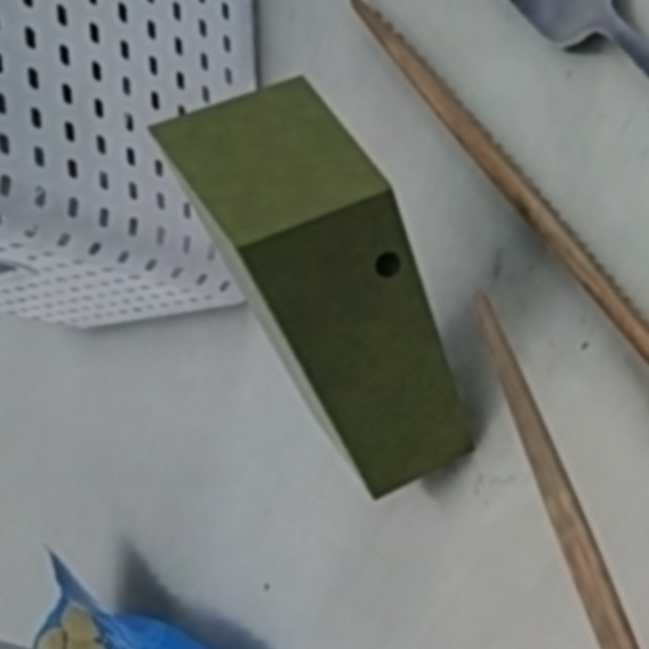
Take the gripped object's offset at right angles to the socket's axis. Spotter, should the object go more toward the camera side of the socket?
Yes

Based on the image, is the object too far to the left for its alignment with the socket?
No

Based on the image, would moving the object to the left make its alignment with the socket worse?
No

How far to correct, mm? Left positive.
12.2 mm

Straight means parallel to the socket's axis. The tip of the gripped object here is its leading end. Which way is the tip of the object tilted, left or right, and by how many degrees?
Right, 13 degrees

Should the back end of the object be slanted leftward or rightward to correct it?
It should be slanted rightward.

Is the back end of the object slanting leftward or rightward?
It slants leftward.

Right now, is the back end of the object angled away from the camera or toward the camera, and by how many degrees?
Toward the camera, 9 degrees
